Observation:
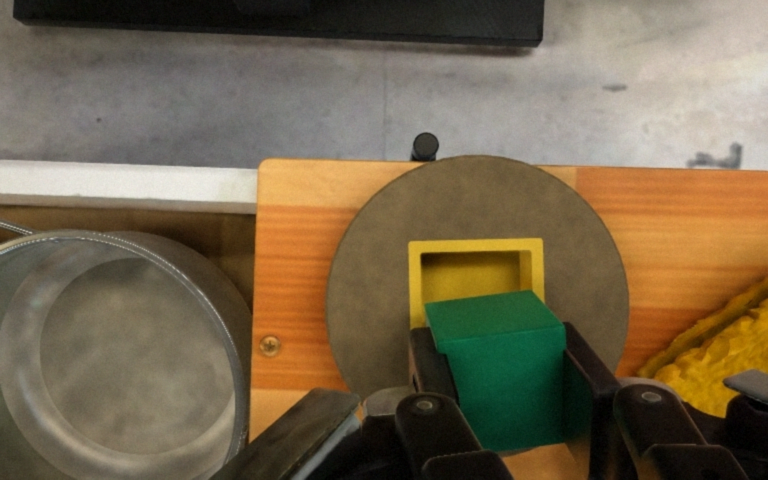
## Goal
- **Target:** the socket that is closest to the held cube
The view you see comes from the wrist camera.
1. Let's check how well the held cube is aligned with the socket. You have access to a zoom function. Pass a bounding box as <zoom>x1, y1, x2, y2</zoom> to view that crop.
<zoom>320, 170, 630, 480</zoom>
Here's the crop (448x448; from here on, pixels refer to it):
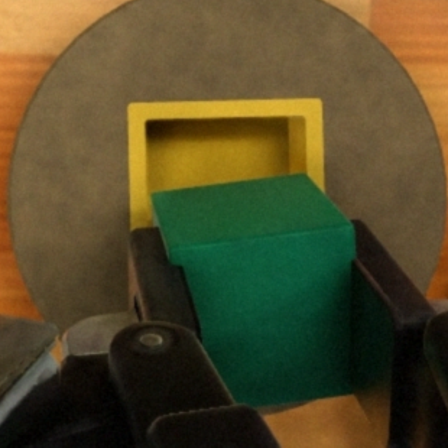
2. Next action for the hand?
Swing the held cube's tail end 3° left and 13° up in the image, pivoting on its leading end. Turn it 6° clockwise, as seen from its tail end. Move the held cube 10 mm up in the image. Then push it straight in.
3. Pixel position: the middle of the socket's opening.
(227, 197)
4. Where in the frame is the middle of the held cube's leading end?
(234, 255)
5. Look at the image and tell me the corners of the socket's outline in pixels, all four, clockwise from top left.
(144, 119), (305, 115), (309, 276), (148, 280)
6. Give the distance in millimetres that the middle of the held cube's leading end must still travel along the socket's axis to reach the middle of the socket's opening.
Unclear from nearly end-on: about 4 to 24 mm. A look from the side would settle it.
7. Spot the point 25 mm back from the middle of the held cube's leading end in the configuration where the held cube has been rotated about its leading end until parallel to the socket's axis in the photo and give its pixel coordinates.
(256, 277)
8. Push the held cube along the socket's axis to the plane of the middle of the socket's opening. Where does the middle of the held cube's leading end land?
(227, 248)
